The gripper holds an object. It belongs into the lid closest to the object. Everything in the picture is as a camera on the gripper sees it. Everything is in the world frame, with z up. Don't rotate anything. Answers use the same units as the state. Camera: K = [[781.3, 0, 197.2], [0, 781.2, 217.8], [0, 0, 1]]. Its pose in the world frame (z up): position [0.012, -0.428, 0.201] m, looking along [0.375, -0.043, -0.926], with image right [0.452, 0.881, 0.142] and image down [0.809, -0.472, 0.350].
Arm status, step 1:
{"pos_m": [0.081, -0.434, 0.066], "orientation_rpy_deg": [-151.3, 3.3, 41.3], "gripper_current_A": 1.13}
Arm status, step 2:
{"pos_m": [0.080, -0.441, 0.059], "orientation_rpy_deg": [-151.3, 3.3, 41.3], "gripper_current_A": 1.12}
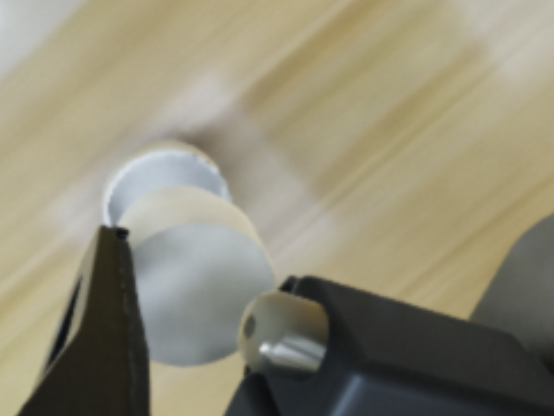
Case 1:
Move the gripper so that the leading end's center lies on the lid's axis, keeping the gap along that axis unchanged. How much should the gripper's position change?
[0.003, 0.000, 0.000]
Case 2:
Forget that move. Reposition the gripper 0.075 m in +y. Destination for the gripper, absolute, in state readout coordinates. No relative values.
[0.080, -0.366, 0.059]
